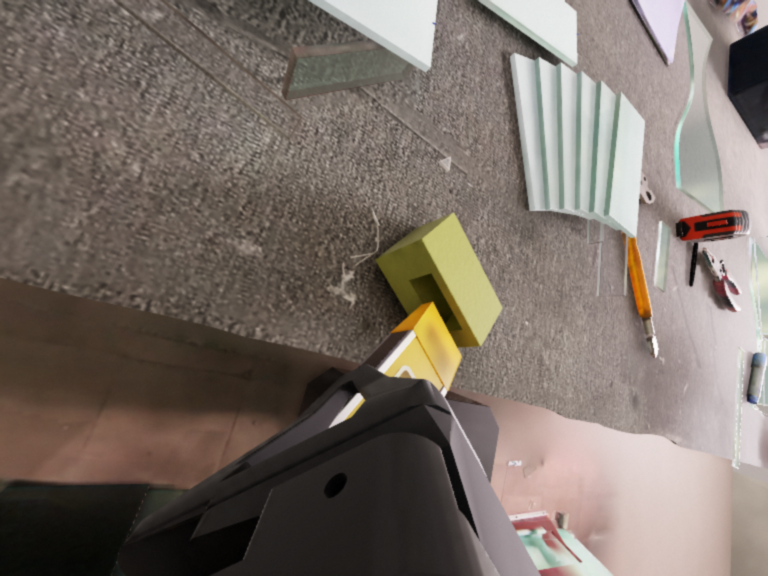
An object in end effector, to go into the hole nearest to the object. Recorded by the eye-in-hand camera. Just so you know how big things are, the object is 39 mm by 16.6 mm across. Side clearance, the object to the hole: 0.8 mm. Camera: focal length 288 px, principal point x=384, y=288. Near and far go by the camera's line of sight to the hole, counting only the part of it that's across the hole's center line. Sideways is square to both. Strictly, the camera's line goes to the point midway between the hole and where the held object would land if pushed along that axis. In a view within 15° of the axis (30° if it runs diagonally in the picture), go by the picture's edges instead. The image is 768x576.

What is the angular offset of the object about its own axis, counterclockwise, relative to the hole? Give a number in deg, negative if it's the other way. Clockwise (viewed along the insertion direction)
0
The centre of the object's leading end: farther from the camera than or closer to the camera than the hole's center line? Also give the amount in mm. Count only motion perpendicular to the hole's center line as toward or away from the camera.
Farther, 4.4 mm
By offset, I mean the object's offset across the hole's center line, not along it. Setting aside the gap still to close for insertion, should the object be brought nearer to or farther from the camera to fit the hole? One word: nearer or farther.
nearer
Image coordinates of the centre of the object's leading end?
x=442, y=330
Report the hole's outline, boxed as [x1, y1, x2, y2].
[408, 273, 462, 332]
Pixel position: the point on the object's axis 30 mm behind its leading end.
x=418, y=361
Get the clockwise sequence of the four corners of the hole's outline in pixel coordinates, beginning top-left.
x=408, y=280, x=431, y=273, x=462, y=329, x=439, y=332
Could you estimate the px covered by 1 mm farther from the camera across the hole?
1.1
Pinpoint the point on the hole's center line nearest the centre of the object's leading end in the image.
x=428, y=313
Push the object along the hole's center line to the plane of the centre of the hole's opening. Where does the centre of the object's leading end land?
x=448, y=321
